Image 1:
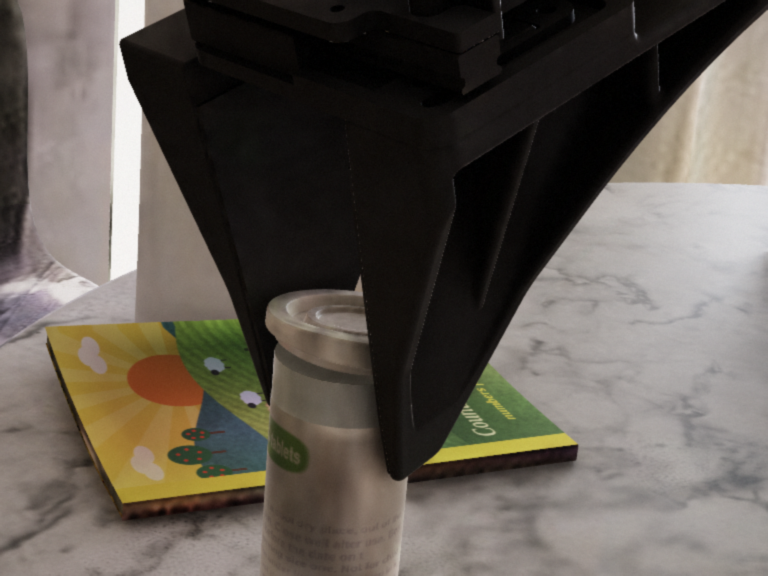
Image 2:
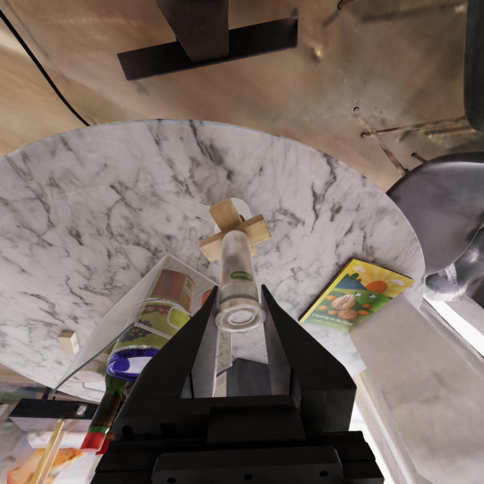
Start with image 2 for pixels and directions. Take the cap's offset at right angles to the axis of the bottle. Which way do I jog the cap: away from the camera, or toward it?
toward

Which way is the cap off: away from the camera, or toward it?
away

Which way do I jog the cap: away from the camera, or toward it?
toward

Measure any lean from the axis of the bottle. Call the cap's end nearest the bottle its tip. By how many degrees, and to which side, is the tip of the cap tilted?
2° to the right

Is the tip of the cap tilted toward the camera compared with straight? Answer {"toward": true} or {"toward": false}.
{"toward": true}
